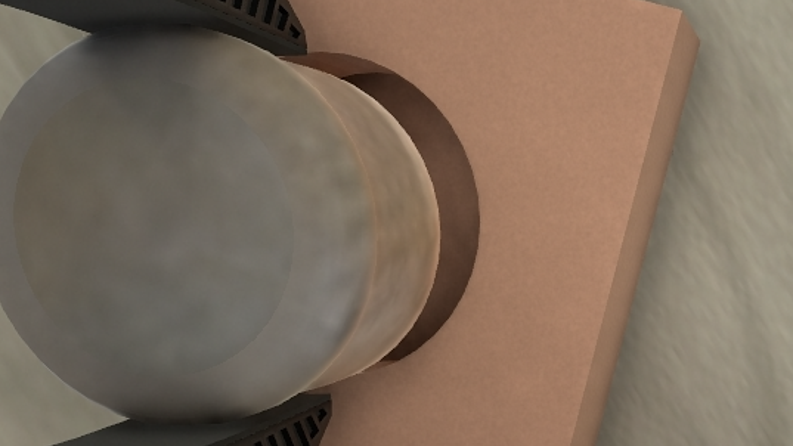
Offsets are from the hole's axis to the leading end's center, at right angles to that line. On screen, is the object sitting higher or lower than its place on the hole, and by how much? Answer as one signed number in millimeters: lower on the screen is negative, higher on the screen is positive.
-2.7 mm
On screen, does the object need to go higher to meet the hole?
Yes
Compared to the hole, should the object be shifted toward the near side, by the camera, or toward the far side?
Toward the near side, 4.0 mm.
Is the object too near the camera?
No
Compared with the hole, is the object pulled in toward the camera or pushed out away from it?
Pushed out
